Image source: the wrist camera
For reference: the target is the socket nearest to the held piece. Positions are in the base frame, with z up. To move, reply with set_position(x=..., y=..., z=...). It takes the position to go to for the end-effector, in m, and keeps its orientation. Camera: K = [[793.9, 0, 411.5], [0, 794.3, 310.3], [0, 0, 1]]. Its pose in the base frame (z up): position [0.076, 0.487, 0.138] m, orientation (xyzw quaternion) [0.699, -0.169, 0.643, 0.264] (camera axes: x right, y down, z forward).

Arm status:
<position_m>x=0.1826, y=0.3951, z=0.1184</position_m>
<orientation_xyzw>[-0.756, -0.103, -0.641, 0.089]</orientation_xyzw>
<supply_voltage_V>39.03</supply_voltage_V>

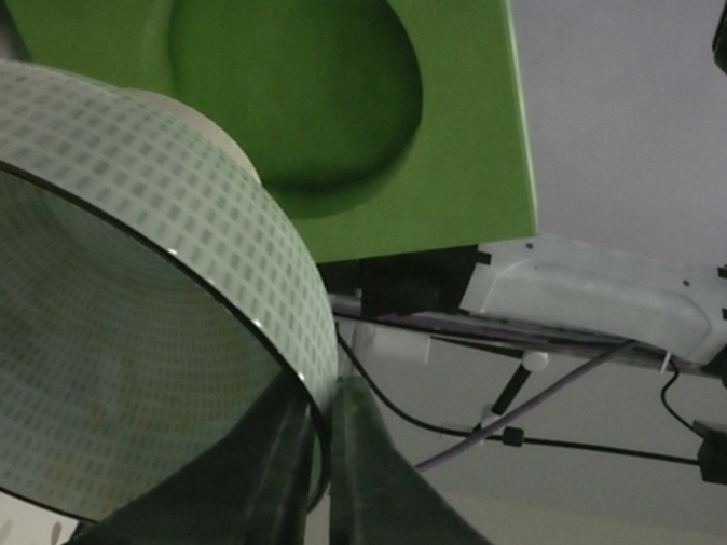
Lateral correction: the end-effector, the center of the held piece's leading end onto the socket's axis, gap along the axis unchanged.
set_position(x=0.1826, y=0.3946, z=0.1295)

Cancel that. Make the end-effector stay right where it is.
set_position(x=0.1826, y=0.3951, z=0.1184)

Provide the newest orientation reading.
[-0.756, -0.103, -0.641, 0.089]
